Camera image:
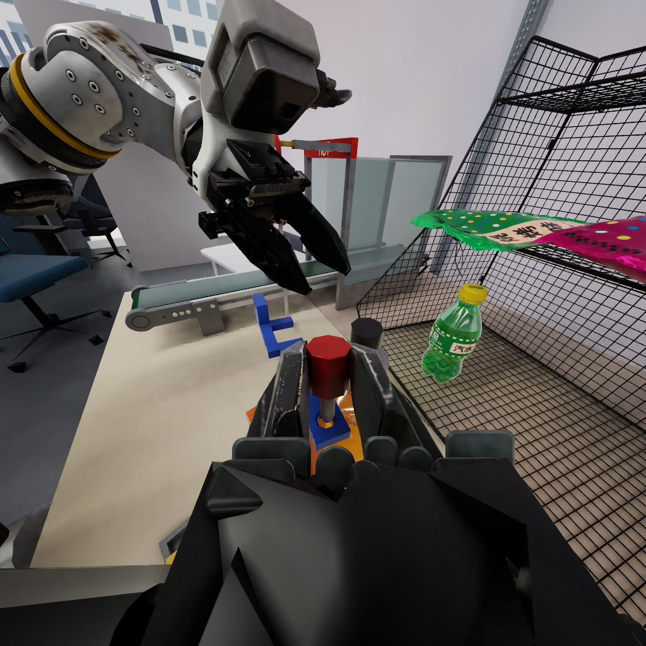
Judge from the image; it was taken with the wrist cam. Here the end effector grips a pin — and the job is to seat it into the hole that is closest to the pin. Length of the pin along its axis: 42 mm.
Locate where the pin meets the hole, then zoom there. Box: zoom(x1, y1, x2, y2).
zoom(290, 360, 390, 460)
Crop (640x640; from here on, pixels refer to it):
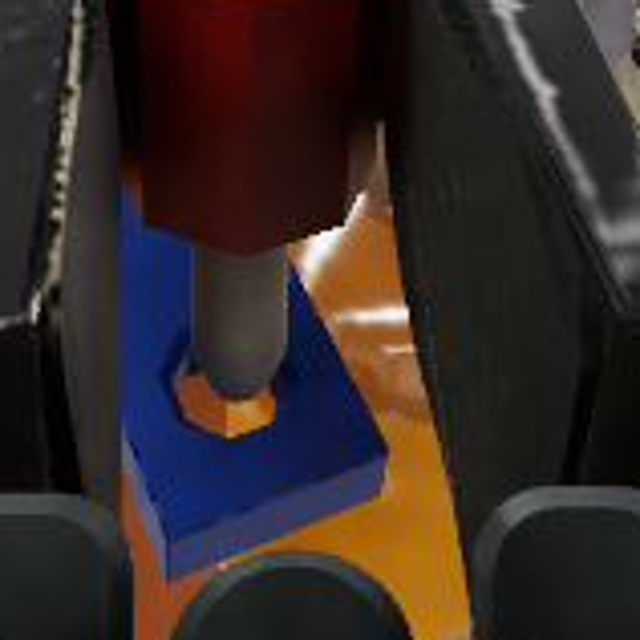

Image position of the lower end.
(237, 382)

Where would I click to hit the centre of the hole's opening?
(229, 376)

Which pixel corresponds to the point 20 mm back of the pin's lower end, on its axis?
(241, 178)

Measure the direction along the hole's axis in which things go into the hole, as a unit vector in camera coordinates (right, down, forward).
[-0.03, 0.81, 0.58]

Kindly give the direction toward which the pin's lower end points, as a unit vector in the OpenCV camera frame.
[-0.01, 0.90, 0.44]

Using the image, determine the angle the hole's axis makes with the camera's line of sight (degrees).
32

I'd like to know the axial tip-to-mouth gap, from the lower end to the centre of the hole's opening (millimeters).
3

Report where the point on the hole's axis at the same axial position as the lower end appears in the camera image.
(230, 356)

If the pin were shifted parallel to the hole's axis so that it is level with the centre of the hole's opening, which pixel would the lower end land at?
(235, 402)

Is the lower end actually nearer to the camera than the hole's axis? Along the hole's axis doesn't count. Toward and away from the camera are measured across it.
yes

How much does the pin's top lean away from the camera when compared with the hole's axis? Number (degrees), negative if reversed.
9

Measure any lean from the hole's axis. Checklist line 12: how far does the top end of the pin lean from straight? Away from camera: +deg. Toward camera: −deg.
9°

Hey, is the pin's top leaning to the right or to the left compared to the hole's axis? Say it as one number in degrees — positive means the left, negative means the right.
2
